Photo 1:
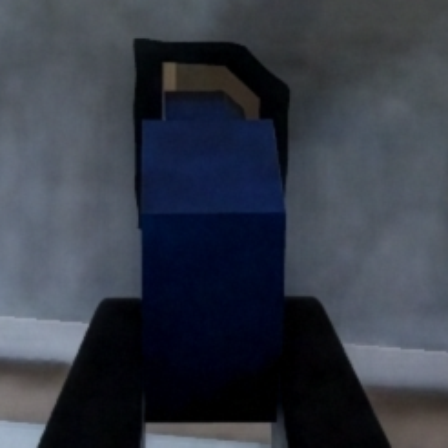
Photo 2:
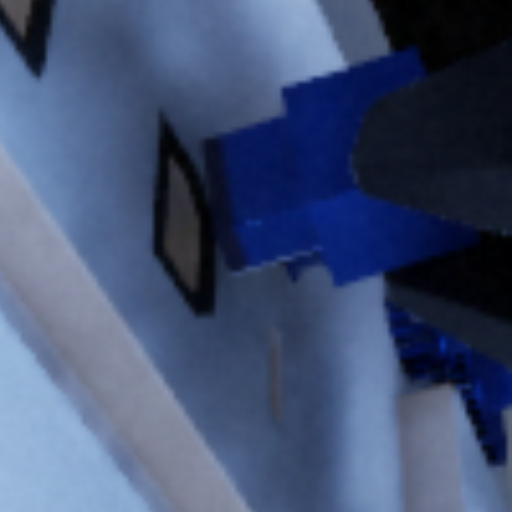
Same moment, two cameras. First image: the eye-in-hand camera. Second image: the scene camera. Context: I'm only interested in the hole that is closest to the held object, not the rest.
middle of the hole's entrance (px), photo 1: [210, 142]
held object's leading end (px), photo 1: [203, 165]
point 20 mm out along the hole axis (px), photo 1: [188, 265]
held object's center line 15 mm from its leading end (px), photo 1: [207, 246]
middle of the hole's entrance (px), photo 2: [187, 223]
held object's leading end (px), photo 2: [218, 211]
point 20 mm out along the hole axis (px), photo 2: [353, 166]
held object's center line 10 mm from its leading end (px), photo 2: [303, 185]
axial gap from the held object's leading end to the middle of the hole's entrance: 4 mm
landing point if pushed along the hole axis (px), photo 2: [186, 222]
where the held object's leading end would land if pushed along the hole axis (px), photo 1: [207, 142]
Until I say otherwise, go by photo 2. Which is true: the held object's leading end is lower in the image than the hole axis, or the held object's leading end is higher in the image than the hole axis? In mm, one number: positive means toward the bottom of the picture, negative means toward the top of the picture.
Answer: 0
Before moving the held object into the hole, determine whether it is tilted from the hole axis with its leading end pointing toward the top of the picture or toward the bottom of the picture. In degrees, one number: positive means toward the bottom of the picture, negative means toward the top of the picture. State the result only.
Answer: -2
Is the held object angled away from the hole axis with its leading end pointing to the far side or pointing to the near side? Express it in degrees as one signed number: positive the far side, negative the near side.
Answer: -9
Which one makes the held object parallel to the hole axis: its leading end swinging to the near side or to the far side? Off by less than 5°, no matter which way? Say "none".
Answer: far side
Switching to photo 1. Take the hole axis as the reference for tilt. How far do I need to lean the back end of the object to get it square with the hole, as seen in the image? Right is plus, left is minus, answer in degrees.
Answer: -6°
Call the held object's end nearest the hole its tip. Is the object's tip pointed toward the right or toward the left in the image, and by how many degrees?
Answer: Toward the left, 6°
